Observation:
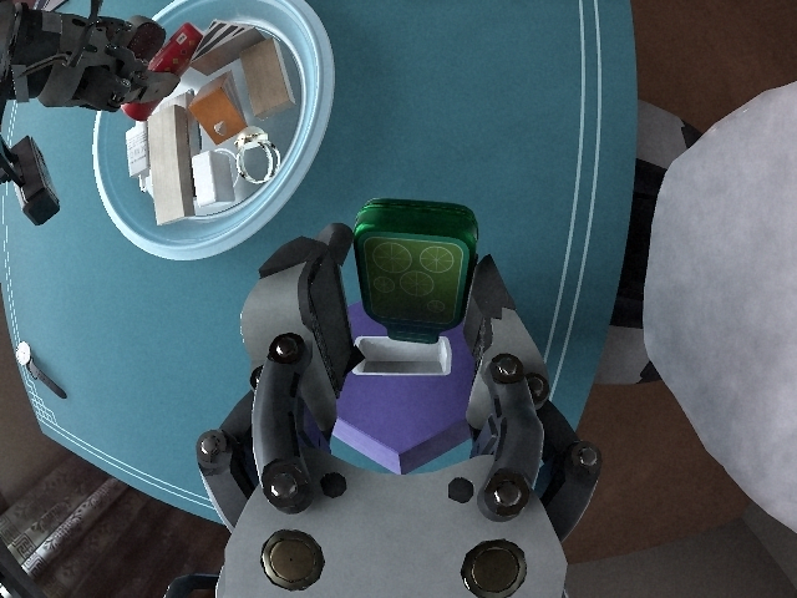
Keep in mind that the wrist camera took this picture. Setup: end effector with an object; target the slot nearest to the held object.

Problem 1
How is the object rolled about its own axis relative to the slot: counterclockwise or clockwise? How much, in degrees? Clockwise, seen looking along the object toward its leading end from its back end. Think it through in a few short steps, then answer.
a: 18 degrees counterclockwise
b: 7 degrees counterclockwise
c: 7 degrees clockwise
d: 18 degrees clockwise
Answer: Across its leading end, its midline runs from (390, 326) to (439, 332)
Matched to the slot, that would run from (390, 329) to (439, 329)
So it's rolled about 7° clockwise
Final answer: c

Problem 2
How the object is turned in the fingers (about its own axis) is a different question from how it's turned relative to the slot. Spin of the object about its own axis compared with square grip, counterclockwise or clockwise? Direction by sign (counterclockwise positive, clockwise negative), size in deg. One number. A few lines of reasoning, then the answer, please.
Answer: Across its leading end, its midline runs from (390, 326) to (439, 332)
Square in the fingers, that would run from (390, 329) to (439, 329)
So it's rolled about 6° clockwise
Final answer: -6

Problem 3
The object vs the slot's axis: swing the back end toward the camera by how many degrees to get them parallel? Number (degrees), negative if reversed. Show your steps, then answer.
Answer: If it were straight, the object would be seen about 37° from end-on
It's seen about 36° from end-on
Its back end leans 37 - 36 = 1° toward the camera, so its leading end points away from the camera
Final answer: -1

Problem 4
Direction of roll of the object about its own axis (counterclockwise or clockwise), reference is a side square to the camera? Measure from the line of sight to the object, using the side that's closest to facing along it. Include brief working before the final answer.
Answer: Across its leading end, its midline runs from (390, 326) to (439, 332)
Square to the camera, that would run from (390, 329) to (439, 329)
So it's rolled about 7° clockwise
Final answer: clockwise

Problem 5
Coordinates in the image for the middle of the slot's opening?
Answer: (401, 355)

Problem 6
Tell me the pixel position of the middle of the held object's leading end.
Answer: (414, 329)

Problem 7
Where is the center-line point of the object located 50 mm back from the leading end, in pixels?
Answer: (415, 244)

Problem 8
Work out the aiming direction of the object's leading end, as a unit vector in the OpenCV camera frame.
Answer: [0.03, 0.66, 0.75]

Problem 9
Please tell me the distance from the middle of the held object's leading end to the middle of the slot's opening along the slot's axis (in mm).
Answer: 22.0 mm

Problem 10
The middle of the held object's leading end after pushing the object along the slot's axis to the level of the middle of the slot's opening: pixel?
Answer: (414, 355)
